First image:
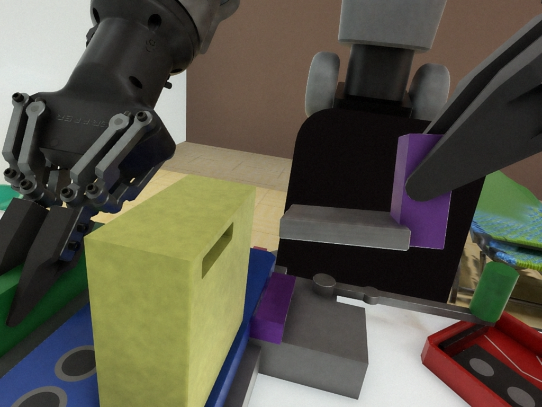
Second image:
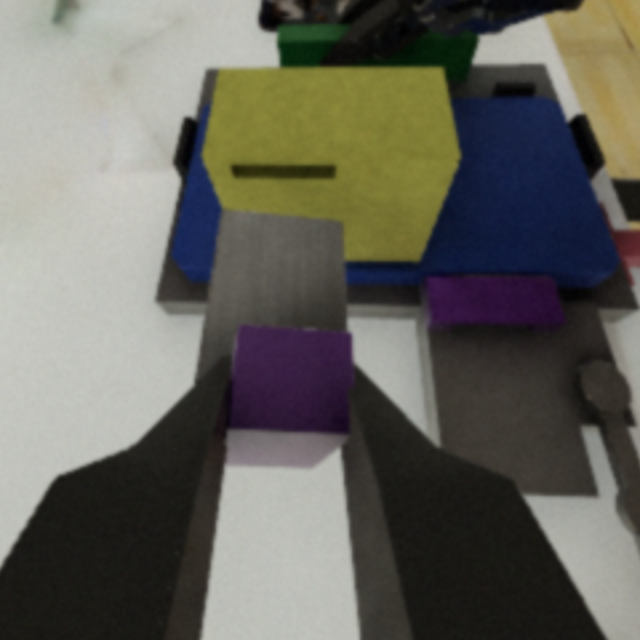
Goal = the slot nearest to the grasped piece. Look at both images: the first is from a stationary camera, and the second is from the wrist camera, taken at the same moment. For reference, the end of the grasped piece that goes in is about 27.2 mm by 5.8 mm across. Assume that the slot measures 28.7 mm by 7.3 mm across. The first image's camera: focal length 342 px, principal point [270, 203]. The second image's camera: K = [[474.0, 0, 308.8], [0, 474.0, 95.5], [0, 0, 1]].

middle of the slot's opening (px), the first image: [219, 247]
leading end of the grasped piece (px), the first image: [285, 219]
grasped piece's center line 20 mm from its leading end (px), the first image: [351, 224]
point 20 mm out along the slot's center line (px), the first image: [278, 260]
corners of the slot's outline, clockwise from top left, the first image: [233, 220], [232, 238], [201, 280], [202, 259]
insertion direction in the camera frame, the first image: [-0.97, -0.18, 0.16]
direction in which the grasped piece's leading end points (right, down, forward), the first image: [-0.98, -0.08, 0.17]
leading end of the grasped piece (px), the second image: [281, 220]
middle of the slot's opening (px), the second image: [283, 171]
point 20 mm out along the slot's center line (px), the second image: [278, 242]
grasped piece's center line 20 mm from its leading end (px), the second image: [276, 311]
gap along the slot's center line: 20 mm
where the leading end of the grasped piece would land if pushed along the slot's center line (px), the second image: [287, 144]
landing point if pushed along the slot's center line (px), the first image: [224, 207]
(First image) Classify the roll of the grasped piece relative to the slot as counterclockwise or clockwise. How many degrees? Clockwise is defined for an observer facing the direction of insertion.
clockwise, 12.1 deg
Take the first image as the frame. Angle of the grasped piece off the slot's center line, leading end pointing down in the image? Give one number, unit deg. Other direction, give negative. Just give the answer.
+5.8
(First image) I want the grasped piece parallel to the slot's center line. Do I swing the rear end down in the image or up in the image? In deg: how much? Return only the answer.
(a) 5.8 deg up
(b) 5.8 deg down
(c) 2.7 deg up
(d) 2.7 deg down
b
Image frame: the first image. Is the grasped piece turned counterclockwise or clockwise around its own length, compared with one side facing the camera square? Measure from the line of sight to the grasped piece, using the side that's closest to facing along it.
counterclockwise
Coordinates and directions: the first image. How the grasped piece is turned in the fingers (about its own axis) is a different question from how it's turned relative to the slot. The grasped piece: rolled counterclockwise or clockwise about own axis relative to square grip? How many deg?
clockwise, 6.6 deg
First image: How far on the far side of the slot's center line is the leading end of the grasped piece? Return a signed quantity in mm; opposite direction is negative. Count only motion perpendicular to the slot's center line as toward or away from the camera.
-5
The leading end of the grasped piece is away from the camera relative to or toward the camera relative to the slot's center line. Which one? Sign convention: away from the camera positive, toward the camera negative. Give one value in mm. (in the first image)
-5
